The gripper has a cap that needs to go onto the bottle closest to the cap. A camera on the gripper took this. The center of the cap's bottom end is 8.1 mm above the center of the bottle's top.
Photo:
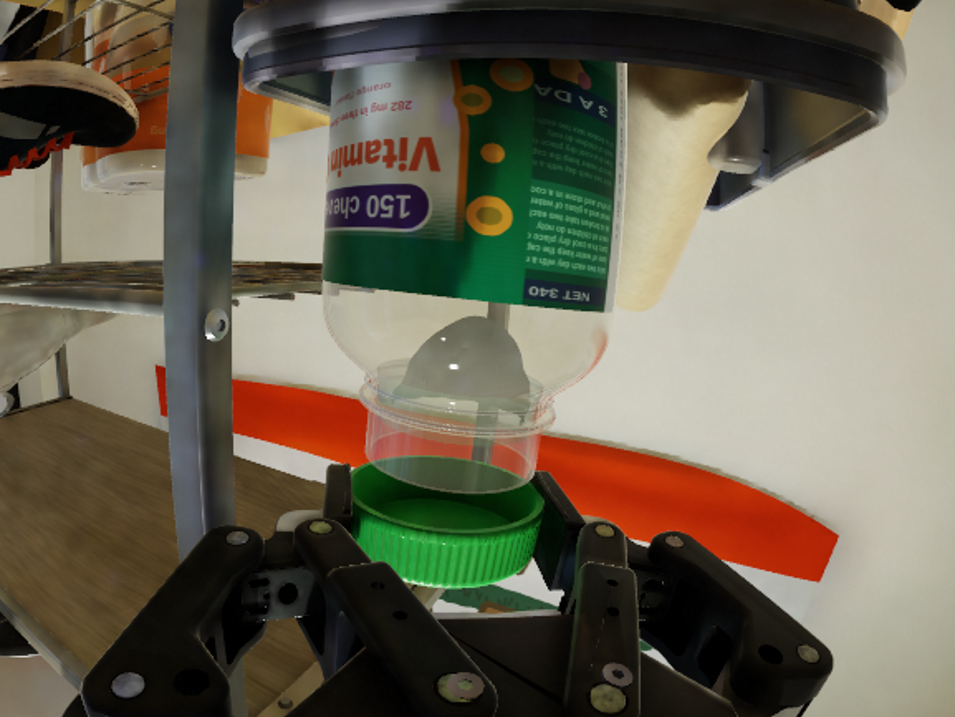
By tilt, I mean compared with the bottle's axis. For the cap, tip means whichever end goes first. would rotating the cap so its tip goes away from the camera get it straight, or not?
no

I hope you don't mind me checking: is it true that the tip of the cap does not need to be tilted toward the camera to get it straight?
No

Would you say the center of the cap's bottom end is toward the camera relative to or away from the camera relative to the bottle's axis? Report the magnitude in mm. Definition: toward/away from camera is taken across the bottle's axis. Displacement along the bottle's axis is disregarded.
Toward, 3.7 mm

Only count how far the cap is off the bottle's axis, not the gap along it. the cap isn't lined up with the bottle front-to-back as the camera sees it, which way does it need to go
back, away from the camera

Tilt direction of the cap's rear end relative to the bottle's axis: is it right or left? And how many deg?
Right, 1°

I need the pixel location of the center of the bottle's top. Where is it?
[450, 457]

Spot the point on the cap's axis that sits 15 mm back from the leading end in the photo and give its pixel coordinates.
[438, 533]

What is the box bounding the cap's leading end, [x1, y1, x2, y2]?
[342, 454, 544, 533]

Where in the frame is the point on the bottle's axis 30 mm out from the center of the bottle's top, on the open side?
[437, 546]

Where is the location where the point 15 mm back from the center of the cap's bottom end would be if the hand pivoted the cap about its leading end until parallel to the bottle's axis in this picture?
[437, 532]

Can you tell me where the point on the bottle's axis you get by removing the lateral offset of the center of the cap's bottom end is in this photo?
[446, 482]

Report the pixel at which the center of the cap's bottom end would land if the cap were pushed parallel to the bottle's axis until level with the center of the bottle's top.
[447, 462]
